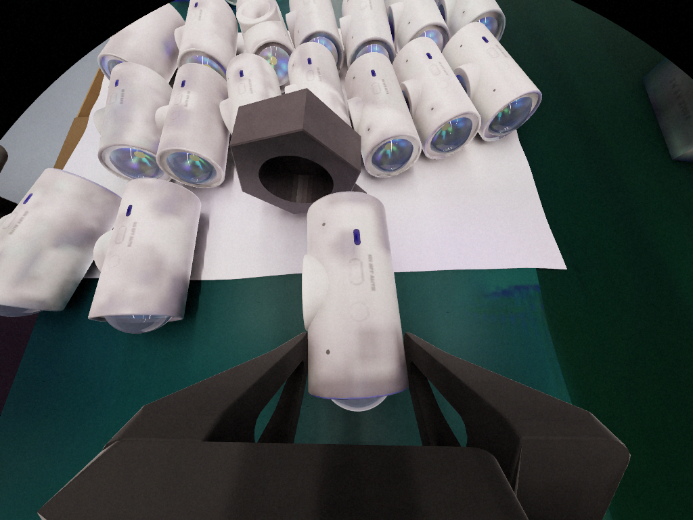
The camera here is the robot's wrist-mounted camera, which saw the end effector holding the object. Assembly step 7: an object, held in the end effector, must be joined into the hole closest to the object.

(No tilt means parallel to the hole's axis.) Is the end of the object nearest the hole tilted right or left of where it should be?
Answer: left
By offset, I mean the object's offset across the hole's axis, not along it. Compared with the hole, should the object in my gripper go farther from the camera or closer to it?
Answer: It should go farther from the camera.
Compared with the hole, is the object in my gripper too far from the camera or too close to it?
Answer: It's too close to the camera.
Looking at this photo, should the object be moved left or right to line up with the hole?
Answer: It should be moved left.
